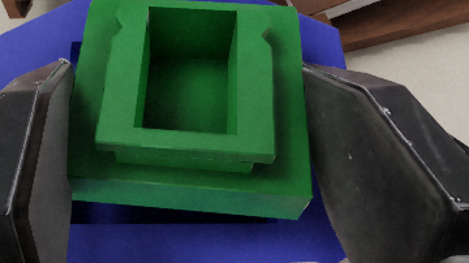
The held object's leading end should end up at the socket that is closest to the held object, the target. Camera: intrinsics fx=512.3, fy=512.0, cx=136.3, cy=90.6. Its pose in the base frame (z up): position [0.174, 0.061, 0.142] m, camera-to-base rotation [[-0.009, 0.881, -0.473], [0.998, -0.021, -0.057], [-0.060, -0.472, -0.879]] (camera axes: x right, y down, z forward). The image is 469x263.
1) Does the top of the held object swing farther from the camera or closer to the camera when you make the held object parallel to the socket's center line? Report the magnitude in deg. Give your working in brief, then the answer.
Leading end at (185,109)
10 mm back along its center line: (187,84)
If it were straight, that would be at (186,87)
The difference has a component of 3.4 px farther from the camera
At about 4.39 px/mm, that's 3.4 / 4.39 = 0.8 mm
Its top leans asin(0.8 / 10) = 5° that way, so its leading end points closer to the camera
=> closer, 5°

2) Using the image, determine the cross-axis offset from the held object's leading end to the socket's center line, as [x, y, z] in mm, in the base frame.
[0.0, -4.7, 0.0]

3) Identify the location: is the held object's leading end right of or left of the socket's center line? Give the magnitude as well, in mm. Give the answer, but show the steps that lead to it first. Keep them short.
Leading end at (185,109), socket at (164,122)
Gap along the axis ≈ 6.5 mm
Pushed straight in, it lands at (184,122)
Its miss has a component of 20.6 px right
Scale that way ≈ 4.4 px/mm
Offset = 20.6 / 4.4 = 4.7 mm
=> right, 4.7 mm

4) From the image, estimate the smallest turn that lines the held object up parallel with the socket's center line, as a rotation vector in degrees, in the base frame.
[1, 4, 0]

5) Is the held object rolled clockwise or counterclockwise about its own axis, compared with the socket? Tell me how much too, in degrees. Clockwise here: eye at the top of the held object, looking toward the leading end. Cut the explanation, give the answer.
clockwise, 5°

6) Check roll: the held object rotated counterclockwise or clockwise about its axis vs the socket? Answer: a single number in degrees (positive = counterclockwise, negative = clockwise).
-5

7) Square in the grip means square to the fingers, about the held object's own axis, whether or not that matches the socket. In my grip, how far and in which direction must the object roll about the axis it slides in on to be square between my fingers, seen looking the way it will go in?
8° counterclockwise

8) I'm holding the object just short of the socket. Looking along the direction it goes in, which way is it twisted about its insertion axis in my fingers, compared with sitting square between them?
Clockwise
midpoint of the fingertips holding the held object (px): (177,80)
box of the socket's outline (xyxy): [56, 36, 278, 224]
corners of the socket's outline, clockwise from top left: (71,41), (255,36), (278,223), (56,224)
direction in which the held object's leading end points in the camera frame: [0.04, 0.54, 0.84]
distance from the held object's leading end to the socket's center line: 4.7 mm
